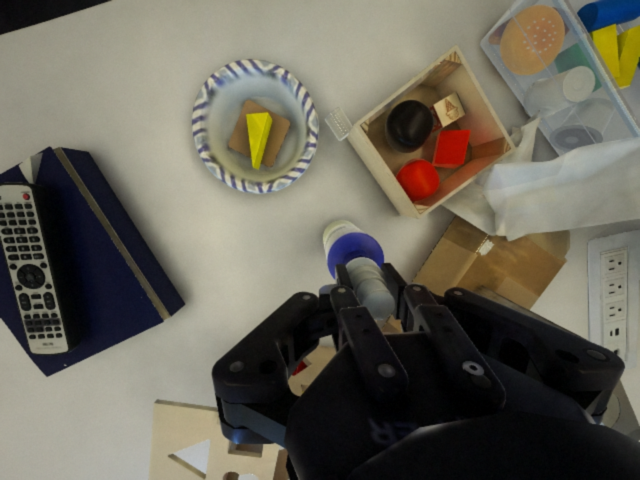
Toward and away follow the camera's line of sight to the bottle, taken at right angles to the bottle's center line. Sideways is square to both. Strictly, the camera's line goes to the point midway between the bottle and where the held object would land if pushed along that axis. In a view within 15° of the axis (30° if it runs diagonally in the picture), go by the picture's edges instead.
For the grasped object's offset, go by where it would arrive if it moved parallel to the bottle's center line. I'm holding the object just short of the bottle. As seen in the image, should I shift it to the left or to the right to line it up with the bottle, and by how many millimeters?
To the right, 2.3 mm

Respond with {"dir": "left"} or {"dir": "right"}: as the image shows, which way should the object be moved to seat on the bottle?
{"dir": "right"}

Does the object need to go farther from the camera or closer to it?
Farther from the camera, by 1.5 mm.

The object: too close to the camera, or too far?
Too close
